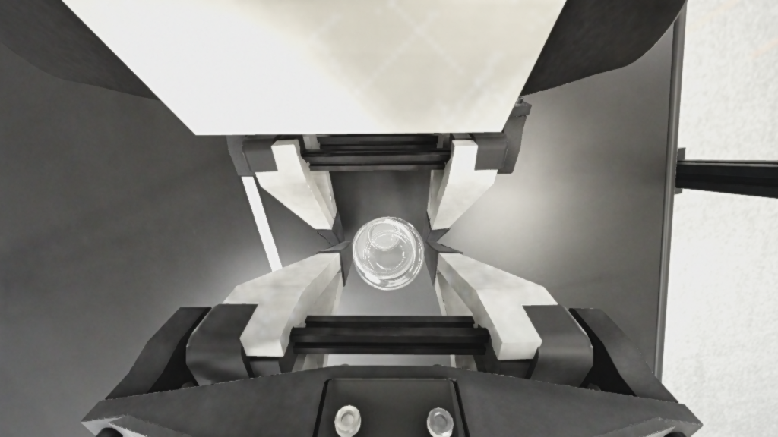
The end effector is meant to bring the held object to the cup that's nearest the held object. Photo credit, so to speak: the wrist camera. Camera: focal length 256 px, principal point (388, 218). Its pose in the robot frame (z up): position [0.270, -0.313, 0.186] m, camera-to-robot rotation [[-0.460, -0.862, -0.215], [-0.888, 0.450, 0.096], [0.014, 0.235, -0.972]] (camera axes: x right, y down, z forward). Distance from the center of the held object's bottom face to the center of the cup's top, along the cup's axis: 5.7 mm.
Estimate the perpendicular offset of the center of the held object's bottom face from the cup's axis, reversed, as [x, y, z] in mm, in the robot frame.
[1.4, 2.6, 0.0]

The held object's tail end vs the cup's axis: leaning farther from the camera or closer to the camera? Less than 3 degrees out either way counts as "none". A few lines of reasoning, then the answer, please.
Leading end at (388, 253)
10 mm back along its center line: (388, 255)
If it were straight, that would be at (388, 259)
The difference has a component of 3.4 px closer to the camera
At about 1.51 px/mm, that's 3.4 / 1.51 = 2.3 mm
Its tail end leans asin(2.3 / 10) = 13° that way, so its leading end points farther from the camera
=> Closer

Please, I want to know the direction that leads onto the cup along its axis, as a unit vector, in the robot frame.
[0.00, 0.00, -1.00]

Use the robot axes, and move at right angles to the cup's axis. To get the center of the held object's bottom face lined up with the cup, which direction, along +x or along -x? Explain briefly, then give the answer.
Move right ≈ -3.0 mm, along [-0.45, -0.89, 0.00]
Move farther from the camera ≈ 0.0 mm, along [-0.89, 0.45, 0.00]
x: -3.0 × -0.45 + 0.0 × -0.89 = 1.4 mm
=> +x

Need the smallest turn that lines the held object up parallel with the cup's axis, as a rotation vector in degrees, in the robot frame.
[-5, -12, 0]

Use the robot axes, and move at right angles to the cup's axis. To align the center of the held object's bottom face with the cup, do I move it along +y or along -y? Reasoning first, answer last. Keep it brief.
Move right ≈ -3.0 mm, along [-0.45, -0.89, 0.00]
Move farther from the camera ≈ 0.0 mm, along [-0.89, 0.45, 0.00]
y: -3.0 × -0.89 + 0.0 × 0.45 = 2.7 mm
=> +y
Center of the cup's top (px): (384, 250)
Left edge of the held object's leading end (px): (351, 253)
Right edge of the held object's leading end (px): (425, 252)
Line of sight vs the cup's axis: 21 degrees
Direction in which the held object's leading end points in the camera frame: [0.00, -0.01, 1.00]
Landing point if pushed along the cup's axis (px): (388, 250)
